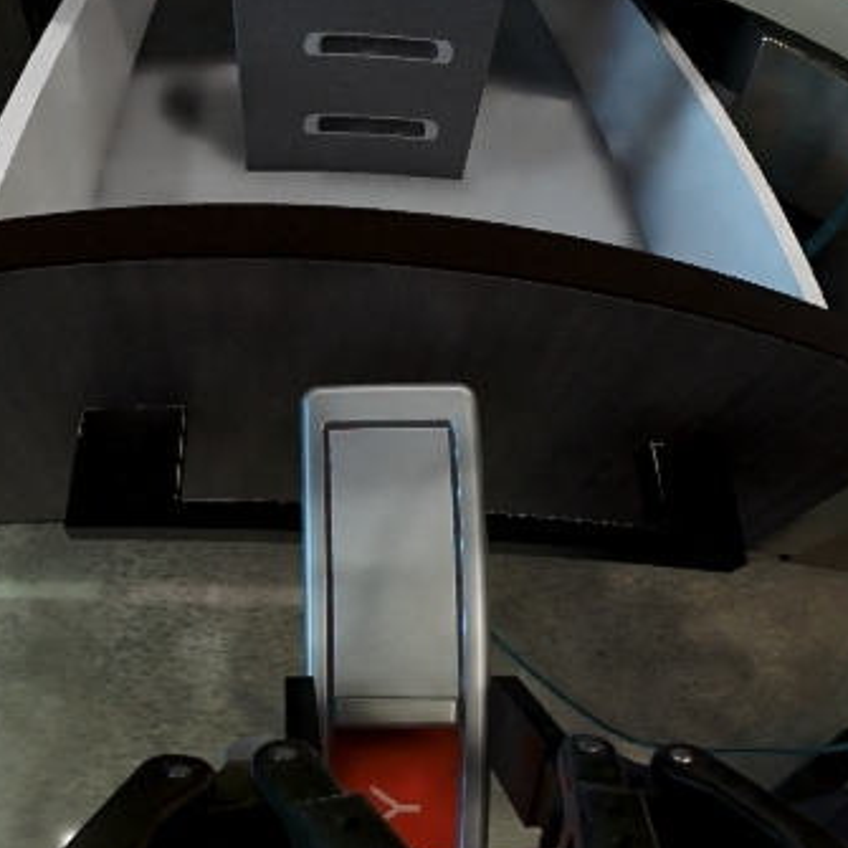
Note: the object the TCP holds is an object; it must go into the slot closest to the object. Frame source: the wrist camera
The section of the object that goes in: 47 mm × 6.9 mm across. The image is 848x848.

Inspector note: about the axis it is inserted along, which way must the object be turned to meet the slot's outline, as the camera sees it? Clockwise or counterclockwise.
clockwise
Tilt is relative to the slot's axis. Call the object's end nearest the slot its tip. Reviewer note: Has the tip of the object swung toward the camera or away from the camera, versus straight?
The tip has swung 10.5° toward the camera.
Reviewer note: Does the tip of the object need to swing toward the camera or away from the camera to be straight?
The tip needs to swing 10.5° away from the camera.
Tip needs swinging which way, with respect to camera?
Away from the camera.
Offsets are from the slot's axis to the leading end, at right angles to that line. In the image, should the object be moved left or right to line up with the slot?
Right
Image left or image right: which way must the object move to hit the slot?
Image right
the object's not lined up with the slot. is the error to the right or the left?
to the left
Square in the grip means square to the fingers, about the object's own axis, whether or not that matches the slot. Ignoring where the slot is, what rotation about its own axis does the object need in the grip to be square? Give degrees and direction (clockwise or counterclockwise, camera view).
9.4° clockwise
